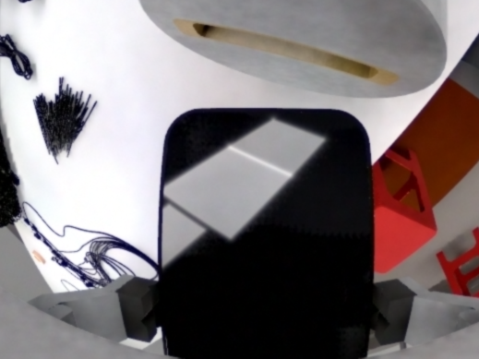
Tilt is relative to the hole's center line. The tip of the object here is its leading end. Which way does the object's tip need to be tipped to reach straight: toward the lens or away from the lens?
Toward the lens, by 15°.
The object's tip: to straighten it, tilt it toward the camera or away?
Toward, by 15°.
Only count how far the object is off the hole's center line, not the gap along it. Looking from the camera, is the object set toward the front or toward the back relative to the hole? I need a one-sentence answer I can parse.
It is set toward the front.
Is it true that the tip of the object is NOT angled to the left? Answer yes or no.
no
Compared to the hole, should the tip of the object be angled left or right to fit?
Right.
